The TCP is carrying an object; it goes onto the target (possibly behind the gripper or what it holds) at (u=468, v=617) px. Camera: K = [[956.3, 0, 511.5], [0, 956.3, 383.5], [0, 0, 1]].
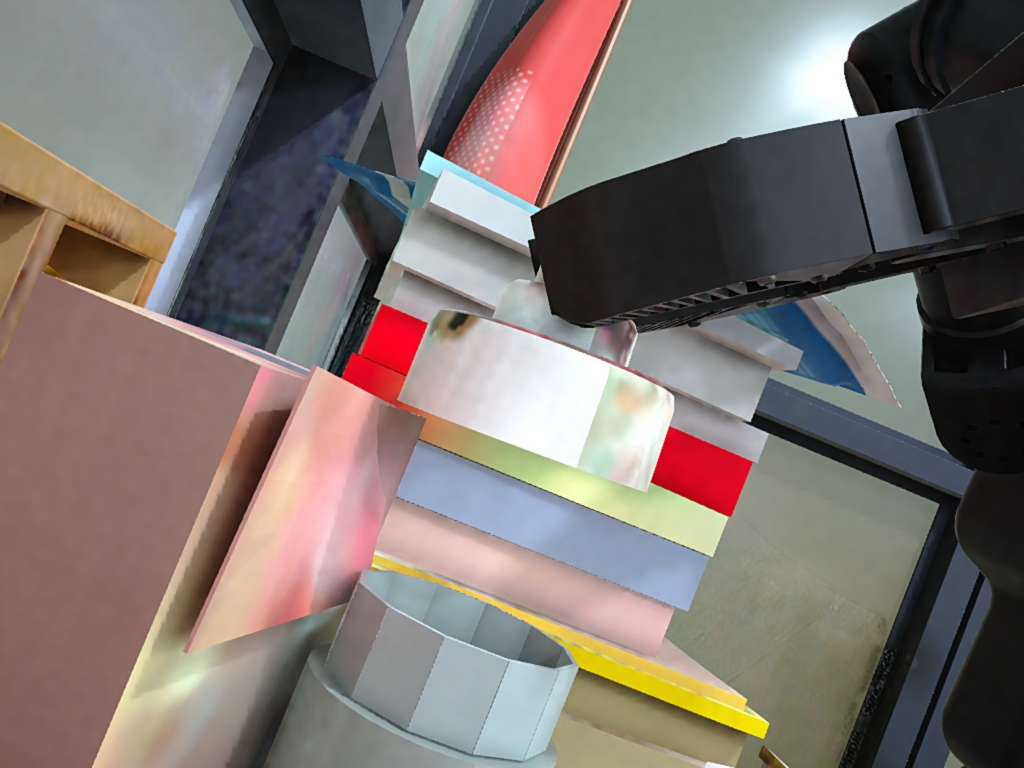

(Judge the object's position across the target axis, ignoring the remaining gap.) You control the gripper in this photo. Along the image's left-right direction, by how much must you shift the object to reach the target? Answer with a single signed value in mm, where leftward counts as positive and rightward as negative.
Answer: -4 mm

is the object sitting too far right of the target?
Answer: no

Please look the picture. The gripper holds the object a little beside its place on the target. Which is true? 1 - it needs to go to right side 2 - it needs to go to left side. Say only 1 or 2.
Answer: 1

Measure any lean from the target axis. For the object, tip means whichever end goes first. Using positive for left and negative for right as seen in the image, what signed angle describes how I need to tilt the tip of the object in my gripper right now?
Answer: 2°

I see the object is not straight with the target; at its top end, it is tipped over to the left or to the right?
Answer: It is tipped to the left.
